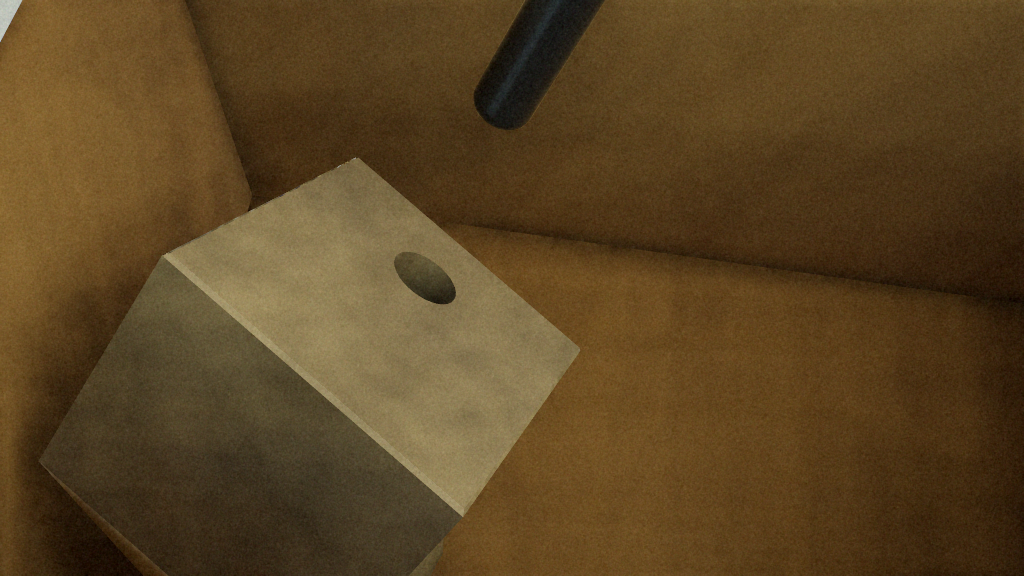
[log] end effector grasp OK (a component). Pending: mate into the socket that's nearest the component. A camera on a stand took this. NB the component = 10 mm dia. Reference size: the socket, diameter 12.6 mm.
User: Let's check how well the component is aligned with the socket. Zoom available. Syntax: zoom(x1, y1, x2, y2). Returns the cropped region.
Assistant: zoom(300, 0, 800, 500)
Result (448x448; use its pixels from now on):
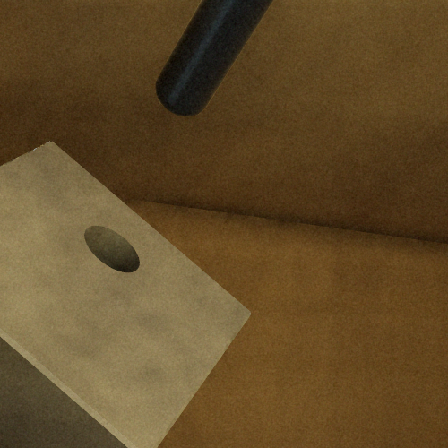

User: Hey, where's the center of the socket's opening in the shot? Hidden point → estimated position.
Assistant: [112, 248]

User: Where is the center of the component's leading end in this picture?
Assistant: [175, 103]

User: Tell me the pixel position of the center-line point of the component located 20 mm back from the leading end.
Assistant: [226, 17]

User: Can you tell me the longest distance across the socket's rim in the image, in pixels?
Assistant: 65 px

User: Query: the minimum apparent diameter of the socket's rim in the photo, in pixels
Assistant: 32 px

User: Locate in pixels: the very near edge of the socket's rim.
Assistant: [102, 262]

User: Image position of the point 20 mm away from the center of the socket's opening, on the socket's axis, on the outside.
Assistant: [169, 174]

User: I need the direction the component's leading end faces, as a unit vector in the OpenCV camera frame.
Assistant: [-0.43, 0.59, 0.69]

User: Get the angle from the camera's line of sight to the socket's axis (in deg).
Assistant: 60°

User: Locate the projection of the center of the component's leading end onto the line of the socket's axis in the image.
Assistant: [209, 122]

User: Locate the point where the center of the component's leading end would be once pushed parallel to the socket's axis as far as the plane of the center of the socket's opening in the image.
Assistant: [79, 232]

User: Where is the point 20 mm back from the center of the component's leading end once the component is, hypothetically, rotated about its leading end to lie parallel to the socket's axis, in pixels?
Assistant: [242, 12]

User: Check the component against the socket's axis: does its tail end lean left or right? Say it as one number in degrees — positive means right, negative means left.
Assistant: -4

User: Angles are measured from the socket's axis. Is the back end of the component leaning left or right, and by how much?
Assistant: Left, 4°

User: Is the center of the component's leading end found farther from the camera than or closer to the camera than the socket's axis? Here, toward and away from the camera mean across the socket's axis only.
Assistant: closer

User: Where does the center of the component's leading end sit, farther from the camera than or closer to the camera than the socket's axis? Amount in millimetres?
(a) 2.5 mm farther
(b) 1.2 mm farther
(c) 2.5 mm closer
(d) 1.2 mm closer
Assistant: c

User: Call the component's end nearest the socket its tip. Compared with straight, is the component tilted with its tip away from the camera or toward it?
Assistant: It's tilted with its tip away from the camera.

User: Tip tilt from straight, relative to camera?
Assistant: 15° away from the camera.
